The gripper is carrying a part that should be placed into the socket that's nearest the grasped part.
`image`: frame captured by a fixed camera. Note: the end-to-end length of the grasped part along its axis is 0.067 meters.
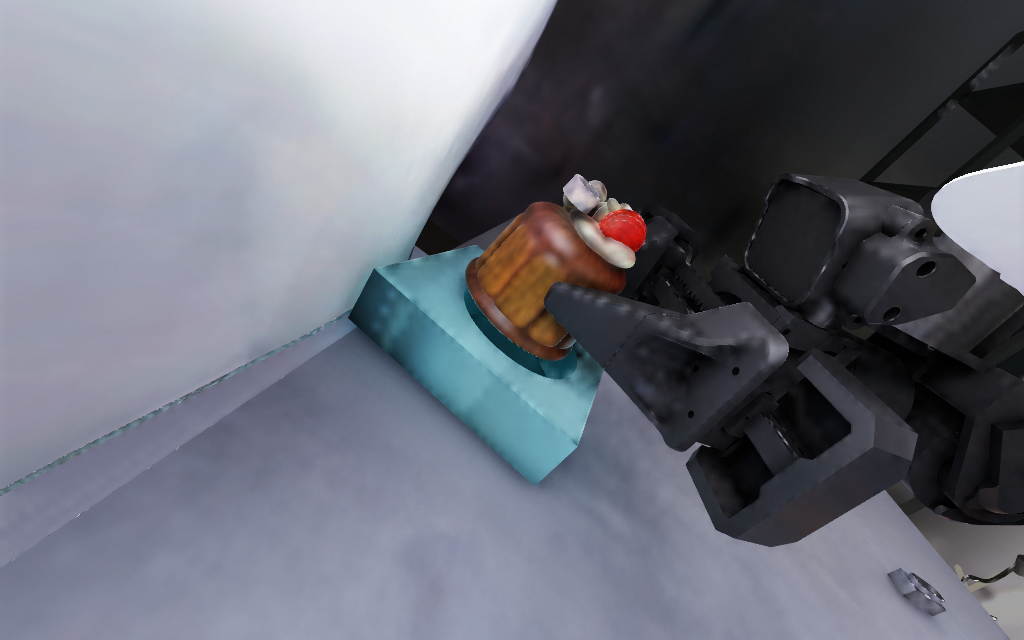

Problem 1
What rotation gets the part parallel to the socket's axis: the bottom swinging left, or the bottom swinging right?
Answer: right

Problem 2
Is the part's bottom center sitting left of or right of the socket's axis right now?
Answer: left

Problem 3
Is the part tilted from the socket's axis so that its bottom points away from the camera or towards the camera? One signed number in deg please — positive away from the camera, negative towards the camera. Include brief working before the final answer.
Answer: If it were straight, the part would be seen about 67° from end-on
It's seen about 66° from end-on
Its tail end leans 67 - 66 = 1° towards the camera, so its bottom points away from the camera
Answer: 1

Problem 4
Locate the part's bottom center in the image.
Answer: (518, 308)

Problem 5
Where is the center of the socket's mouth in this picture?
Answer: (522, 325)

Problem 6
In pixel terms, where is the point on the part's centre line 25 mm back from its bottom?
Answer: (552, 271)

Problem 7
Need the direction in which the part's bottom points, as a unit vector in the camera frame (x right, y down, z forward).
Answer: [-0.61, 0.66, 0.44]

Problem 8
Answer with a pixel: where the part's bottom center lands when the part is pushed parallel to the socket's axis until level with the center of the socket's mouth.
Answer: (513, 315)
